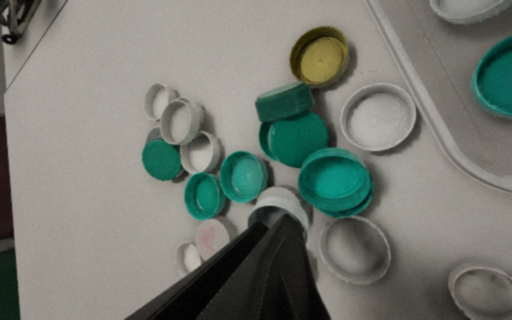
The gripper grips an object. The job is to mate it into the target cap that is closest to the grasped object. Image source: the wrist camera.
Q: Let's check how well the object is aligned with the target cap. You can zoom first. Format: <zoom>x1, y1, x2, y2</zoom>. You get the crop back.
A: <zoom>150, 40, 430, 320</zoom>
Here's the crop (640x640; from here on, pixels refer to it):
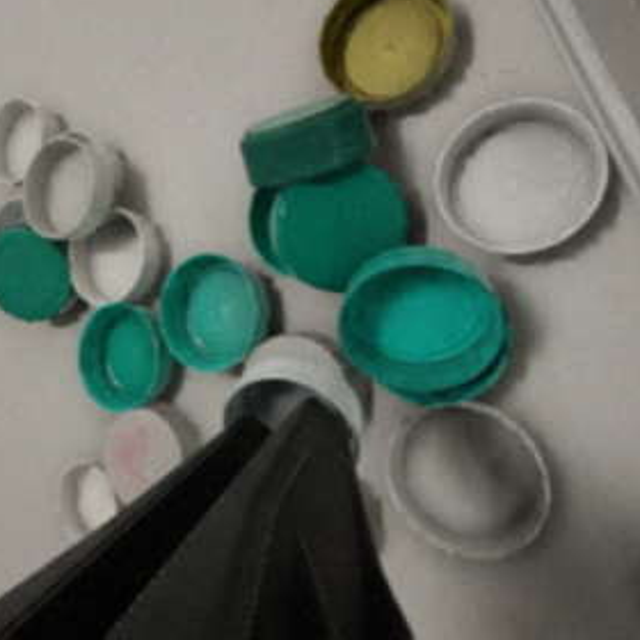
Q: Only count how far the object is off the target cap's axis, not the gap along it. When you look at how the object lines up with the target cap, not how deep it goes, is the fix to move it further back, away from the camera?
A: Yes
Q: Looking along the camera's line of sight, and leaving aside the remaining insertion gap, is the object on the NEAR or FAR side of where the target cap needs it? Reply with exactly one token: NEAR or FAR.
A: NEAR
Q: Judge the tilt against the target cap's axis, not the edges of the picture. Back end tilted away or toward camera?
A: toward
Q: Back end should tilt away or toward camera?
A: away
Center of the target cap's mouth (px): (417, 332)
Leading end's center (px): (299, 405)
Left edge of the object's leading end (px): (240, 394)
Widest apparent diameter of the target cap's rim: 159 px
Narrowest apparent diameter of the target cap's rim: 122 px
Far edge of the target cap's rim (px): (410, 388)
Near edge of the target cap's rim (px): (426, 266)
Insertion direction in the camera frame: [0.23, -0.52, 0.82]
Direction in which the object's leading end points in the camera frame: [0.33, -0.40, 0.85]
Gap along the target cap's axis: 35 mm
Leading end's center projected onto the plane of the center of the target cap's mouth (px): (318, 309)
